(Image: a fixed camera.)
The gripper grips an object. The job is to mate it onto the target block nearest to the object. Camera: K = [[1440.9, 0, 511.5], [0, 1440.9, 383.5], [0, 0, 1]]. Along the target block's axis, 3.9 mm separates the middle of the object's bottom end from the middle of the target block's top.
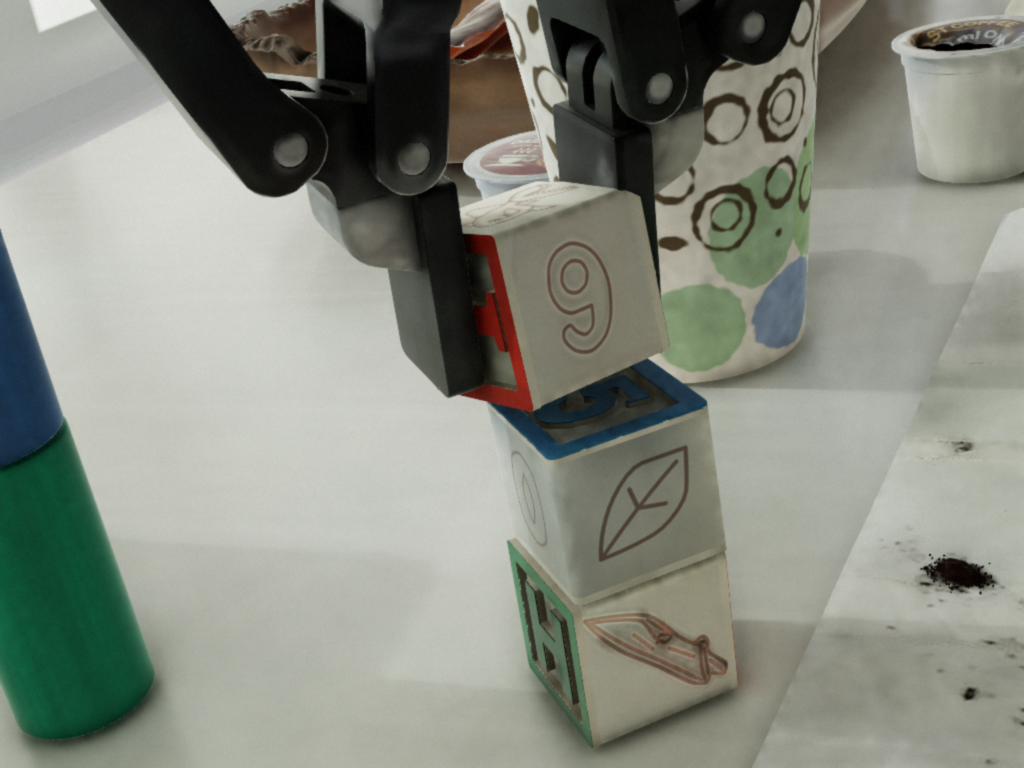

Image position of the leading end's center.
(551, 370)

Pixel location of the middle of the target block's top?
(592, 397)

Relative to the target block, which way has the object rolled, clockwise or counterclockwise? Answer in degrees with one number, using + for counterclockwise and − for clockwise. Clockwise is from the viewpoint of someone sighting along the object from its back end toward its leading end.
15

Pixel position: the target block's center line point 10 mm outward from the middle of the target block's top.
(584, 345)

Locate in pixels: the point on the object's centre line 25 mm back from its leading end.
(520, 232)

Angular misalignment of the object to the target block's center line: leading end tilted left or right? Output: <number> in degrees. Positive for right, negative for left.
3

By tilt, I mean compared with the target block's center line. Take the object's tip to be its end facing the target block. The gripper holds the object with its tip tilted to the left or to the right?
The tip is tilted to the right.

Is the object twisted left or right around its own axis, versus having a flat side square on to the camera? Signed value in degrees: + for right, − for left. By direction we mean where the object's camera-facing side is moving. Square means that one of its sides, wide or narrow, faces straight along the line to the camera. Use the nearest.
34

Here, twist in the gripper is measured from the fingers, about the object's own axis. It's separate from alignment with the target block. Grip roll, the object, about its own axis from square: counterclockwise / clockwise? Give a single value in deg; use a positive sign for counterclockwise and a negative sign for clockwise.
12

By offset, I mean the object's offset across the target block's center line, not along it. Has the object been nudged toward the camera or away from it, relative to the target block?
Away from it

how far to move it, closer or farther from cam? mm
closer, 5.1 mm

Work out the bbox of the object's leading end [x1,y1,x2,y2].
[436, 334, 671, 412]

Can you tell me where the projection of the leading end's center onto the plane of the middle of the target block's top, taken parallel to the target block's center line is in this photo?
(555, 390)

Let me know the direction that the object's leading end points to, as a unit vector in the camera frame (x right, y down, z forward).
[0.22, 0.93, 0.29]

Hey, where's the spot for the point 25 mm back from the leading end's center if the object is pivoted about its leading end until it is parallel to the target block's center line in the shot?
(529, 236)

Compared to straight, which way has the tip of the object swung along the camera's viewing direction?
Toward the camera
